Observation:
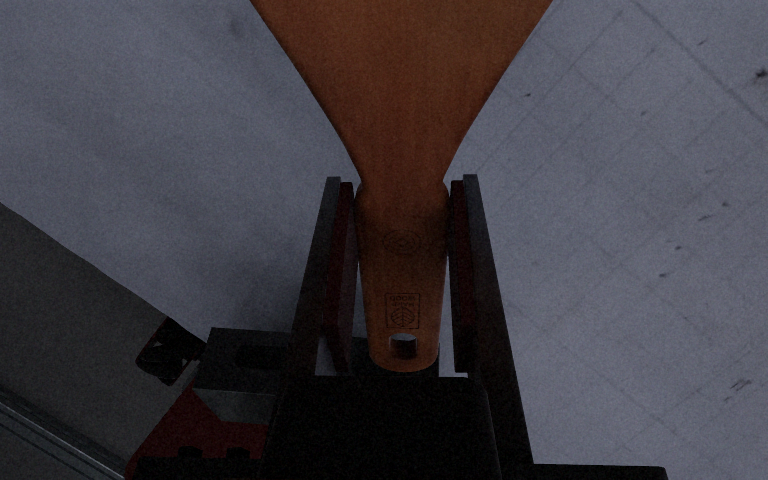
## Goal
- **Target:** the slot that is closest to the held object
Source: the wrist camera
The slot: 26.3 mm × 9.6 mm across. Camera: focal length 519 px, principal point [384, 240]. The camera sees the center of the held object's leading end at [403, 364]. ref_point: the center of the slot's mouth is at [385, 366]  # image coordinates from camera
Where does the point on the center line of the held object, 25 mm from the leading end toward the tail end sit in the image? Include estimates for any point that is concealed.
[403, 331]
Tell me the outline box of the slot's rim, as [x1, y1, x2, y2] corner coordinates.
[350, 352, 420, 380]
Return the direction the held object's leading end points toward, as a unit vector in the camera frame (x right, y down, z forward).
[0.03, 0.65, 0.76]
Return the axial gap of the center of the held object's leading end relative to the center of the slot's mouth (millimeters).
1.6
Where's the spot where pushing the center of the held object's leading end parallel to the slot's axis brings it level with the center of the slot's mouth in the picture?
[403, 366]
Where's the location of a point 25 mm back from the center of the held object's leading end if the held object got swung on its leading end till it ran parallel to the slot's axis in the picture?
[403, 335]
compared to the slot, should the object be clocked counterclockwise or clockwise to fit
clockwise
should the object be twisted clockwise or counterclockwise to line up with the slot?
clockwise
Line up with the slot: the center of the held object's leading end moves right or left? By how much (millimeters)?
6.9 mm left
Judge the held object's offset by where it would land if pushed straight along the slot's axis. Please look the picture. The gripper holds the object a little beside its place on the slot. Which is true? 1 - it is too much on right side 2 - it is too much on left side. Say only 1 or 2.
1
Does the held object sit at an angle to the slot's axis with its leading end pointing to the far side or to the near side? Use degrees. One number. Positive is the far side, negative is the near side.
-4
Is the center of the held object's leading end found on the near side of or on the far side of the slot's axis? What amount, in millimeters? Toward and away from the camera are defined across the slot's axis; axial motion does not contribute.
0.4 mm to the near side
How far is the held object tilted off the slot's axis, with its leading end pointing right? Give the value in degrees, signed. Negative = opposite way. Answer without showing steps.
0
